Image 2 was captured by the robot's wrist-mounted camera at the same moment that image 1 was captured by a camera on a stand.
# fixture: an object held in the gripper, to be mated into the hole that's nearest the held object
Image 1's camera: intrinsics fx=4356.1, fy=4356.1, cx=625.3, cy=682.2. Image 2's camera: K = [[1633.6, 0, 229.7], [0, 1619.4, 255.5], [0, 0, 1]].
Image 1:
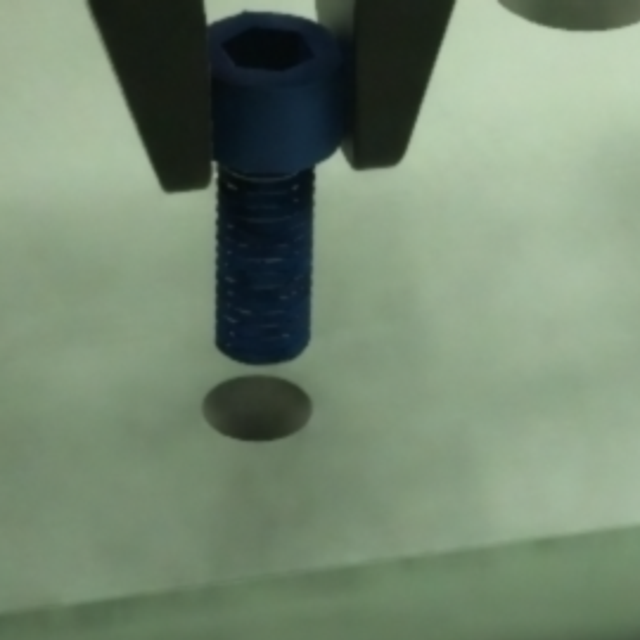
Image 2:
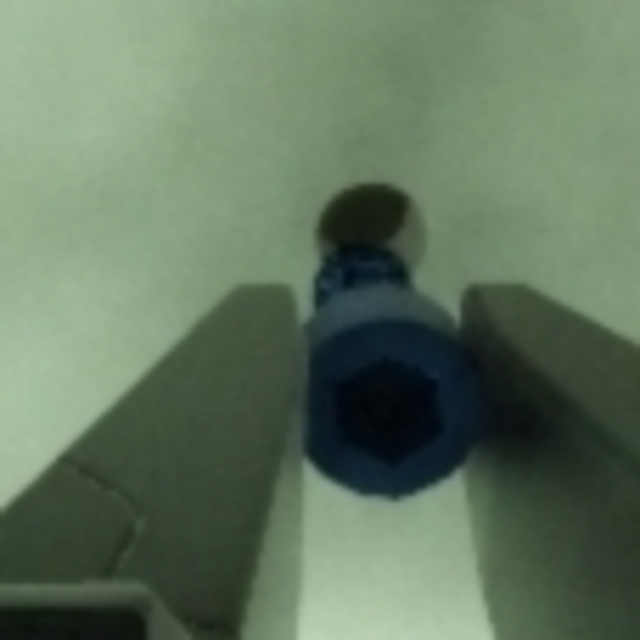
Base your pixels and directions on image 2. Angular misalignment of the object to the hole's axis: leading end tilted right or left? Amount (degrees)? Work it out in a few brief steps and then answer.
Leading end at [361, 287]
20 mm back along its center line: [379, 370]
If it were straight, that would be at [386, 361]
The difference has a component of 6.4 px left
At about 14.8 px/mm, that's 6.4 / 14.8 = 0.4 mm
Its rear end leans asin(0.4 / 20) = 1° that way, so its leading end points right
Final answer: 1° right

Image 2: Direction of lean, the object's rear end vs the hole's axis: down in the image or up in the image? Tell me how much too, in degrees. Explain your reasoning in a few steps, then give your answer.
Leading end at [361, 287]
20 mm back along its center line: [379, 370]
If it were straight, that would be at [386, 361]
The difference has a component of 9.3 px down in the image
At about 14.05 px/mm, that's 9.3 / 14.05 = 0.7 mm
Its rear end leans asin(0.7 / 20) = 2° that way, so its leading end points up in the image
Final answer: 2° down

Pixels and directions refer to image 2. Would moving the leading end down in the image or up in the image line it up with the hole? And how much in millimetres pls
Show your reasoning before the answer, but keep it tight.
Leading end at [361, 287], hole at [372, 236]
Gap along the axis ≈ 4.1 mm
Pushed straight in, it lands at [357, 274]
Its miss has a component of 38.2 px down in the image
Scale that way ≈ 11.81 px/mm
Offset = 38.2 / 11.81 = 3.2 mm
Final answer: 3.2 mm up

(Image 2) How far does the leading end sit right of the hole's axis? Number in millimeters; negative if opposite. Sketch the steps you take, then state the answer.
Leading end at [361, 287], hole at [372, 236]
Gap along the axis ≈ 4.1 mm
Pushed straight in, it lands at [357, 274]
Its miss has a component of 13.5 px left
Scale that way ≈ 12.24 px/mm
Offset = 13.5 / 12.24 = 1.1 mm
Final answer: -1.1
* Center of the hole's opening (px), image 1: [257, 407]
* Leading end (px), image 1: [262, 342]
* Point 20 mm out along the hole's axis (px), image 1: [257, 206]
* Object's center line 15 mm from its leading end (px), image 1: [265, 187]
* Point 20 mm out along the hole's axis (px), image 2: [397, 299]
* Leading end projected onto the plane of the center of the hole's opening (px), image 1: [262, 382]

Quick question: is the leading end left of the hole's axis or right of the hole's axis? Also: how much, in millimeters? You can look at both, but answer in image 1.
0.4 mm right

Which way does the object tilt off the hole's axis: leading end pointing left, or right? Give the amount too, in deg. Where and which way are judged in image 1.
1° left
